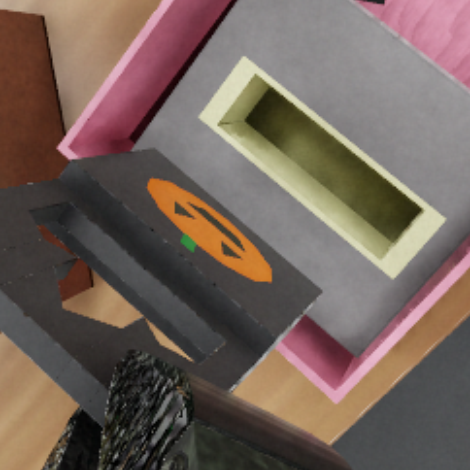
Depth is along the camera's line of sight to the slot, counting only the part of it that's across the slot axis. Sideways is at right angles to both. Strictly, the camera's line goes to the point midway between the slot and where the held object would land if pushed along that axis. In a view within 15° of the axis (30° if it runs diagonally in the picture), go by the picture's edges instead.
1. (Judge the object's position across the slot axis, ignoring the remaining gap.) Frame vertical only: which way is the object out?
Toward the bottom
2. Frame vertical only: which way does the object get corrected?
Toward the top
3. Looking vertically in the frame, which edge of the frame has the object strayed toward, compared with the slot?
The bottom edge
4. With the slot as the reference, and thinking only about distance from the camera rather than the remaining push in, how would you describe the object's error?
Further from the camera than the target
